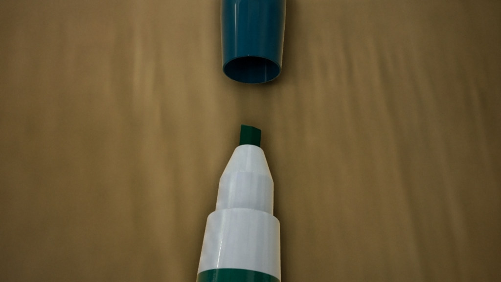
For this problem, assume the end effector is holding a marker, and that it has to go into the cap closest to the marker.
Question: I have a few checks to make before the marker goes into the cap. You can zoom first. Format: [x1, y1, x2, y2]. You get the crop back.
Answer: [130, 0, 400, 270]
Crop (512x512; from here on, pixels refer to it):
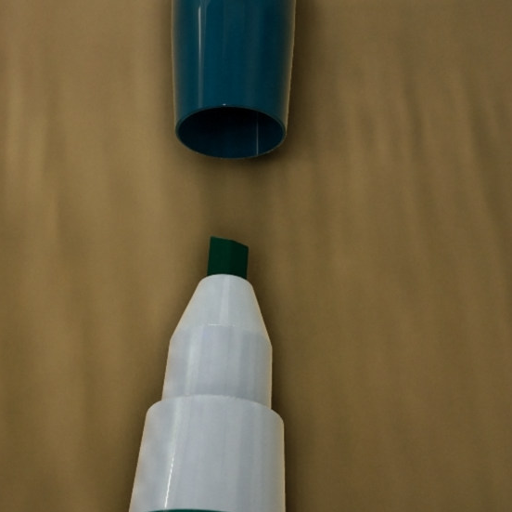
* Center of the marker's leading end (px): [225, 234]
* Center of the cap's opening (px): [230, 133]
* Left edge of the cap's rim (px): [178, 132]
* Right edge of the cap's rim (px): [283, 134]
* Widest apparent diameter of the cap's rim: 104 px
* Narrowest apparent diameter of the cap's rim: 51 px
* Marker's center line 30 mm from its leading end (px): [206, 467]
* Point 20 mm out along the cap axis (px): [227, 284]
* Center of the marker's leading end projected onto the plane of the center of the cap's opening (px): [227, 152]
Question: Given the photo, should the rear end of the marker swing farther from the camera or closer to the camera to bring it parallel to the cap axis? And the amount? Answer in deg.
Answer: Farther, 6 deg
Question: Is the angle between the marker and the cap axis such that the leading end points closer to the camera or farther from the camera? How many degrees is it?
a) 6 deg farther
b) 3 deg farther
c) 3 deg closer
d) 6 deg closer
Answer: a
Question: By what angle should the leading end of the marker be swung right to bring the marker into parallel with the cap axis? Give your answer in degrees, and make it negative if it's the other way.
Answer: -3
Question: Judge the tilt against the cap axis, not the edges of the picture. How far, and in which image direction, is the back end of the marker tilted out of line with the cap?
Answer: 3° to the left
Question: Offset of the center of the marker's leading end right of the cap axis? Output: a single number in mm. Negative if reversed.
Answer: -0.3
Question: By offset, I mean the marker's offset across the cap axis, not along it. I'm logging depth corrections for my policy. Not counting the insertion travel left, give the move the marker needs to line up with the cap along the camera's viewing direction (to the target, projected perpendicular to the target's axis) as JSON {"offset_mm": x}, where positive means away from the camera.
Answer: {"offset_mm": -5.0}
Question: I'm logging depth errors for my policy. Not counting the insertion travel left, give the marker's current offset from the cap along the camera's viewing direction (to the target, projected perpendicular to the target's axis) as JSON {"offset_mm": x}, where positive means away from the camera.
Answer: {"offset_mm": 5.0}
